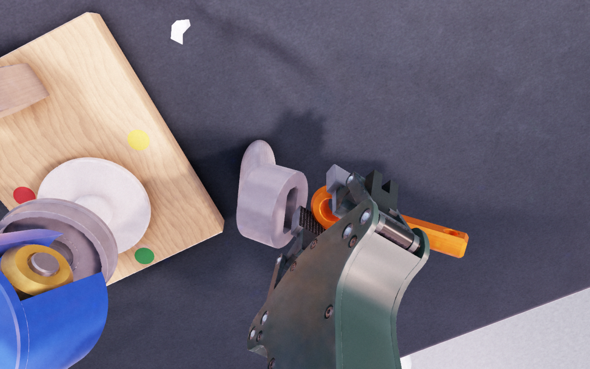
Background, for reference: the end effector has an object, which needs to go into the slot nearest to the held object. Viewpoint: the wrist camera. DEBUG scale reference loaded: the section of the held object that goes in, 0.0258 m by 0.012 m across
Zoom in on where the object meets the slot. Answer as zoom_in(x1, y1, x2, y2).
zoom_in(220, 60, 480, 320)
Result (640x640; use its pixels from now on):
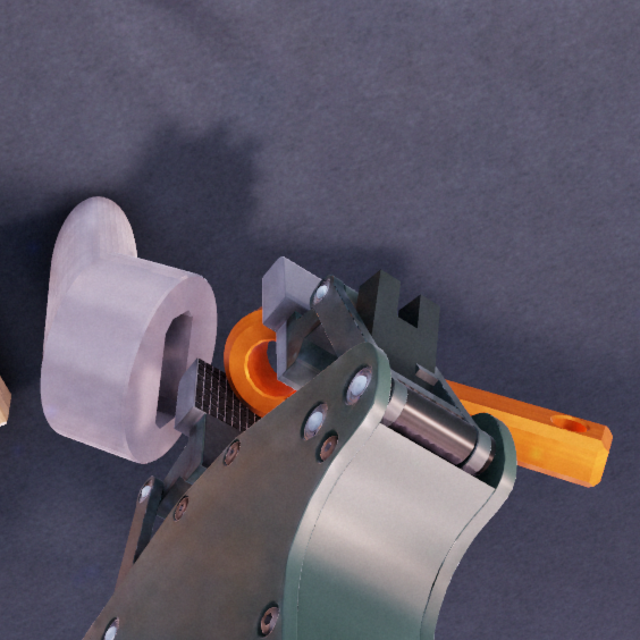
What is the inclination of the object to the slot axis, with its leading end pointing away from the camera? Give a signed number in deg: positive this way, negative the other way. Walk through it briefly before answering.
Leading end at x=230, y=346
50 mm back along its center line: x=448, y=411
If it were straight, that would be at x=448, y=411
The difference has a component of 0.5 px nearer to the camera
At about 0.63 px/mm, that's 0.5 / 0.63 = 0.8 mm
Its rear end leans asin(0.8 / 50) = 1° that way, so its leading end points further from the camera
Answer: +1
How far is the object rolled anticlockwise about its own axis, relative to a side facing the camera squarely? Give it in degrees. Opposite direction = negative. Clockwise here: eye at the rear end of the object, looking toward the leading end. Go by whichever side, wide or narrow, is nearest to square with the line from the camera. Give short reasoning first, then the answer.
Across its leading end, its midline runs from x=227, y=370 to x=234, y=321
Square to the camera, that would run from x=223, y=371 to x=238, y=320
So it's rolled about 22° anticlockwise
Answer: +22
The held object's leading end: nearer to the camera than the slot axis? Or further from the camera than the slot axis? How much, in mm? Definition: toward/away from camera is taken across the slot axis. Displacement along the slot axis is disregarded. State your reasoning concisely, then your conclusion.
Leading end at x=230, y=346, slot at x=174, y=369
Gap along the axis ≈ 9.8 mm
Pushed straight in, it lands at x=192, y=334
Its miss has a component of 7.2 px further from the camera
Scale that way ≈ 1.67 px/mm
Offset = 7.2 / 1.67 = 4.3 mm
Answer: Further, 4.3 mm
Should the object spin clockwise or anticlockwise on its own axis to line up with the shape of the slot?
Anticlockwise
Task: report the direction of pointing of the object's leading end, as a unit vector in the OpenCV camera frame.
[-0.88, -0.25, 0.41]
